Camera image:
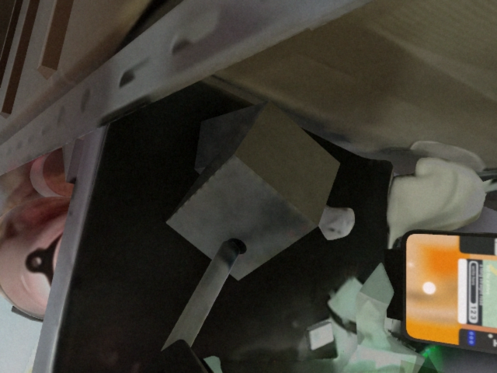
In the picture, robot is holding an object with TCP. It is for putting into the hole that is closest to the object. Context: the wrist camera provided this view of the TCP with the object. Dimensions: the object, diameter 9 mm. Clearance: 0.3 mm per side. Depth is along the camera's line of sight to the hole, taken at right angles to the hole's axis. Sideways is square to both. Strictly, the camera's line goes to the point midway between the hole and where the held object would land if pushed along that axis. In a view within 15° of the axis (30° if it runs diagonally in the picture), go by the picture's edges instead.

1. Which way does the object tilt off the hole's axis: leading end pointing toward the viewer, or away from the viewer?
Toward
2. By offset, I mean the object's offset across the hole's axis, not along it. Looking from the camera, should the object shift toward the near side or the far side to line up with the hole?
Far side
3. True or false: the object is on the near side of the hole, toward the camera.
True
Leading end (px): (232, 244)
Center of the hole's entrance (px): (236, 246)
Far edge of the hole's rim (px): (233, 252)
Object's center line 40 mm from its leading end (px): (191, 320)
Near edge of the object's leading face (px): (234, 240)
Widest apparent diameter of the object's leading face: 17 px
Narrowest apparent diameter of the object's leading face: 10 px
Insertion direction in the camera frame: [0.34, -0.58, 0.74]
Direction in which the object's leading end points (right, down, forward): [0.38, -0.66, 0.64]
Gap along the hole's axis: 1.9 mm
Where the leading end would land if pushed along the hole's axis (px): (234, 241)
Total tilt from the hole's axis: 7°
